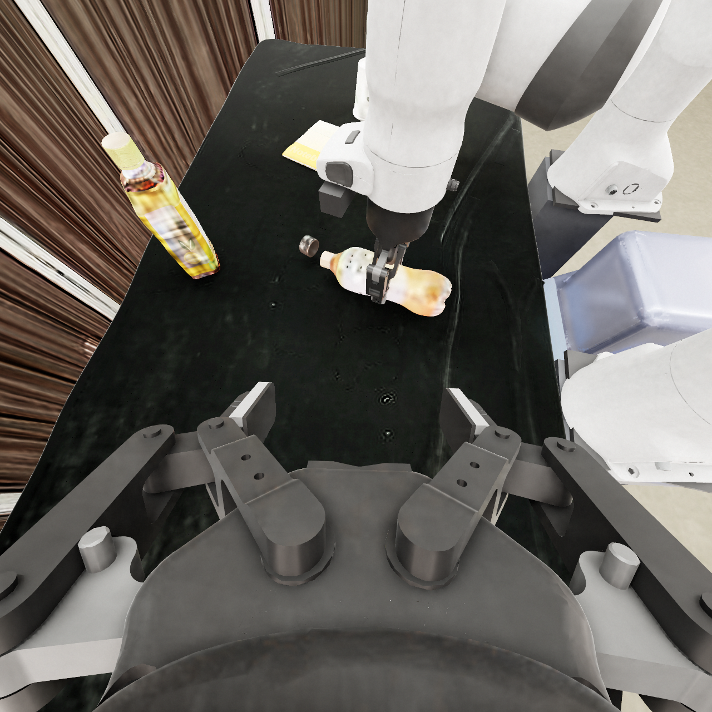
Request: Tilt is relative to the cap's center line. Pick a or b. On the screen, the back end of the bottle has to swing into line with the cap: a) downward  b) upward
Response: a

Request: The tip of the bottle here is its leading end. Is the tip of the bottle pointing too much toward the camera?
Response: Yes

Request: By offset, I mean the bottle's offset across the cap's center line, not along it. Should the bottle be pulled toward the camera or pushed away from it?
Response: pushed

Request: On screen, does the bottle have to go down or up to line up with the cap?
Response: Up
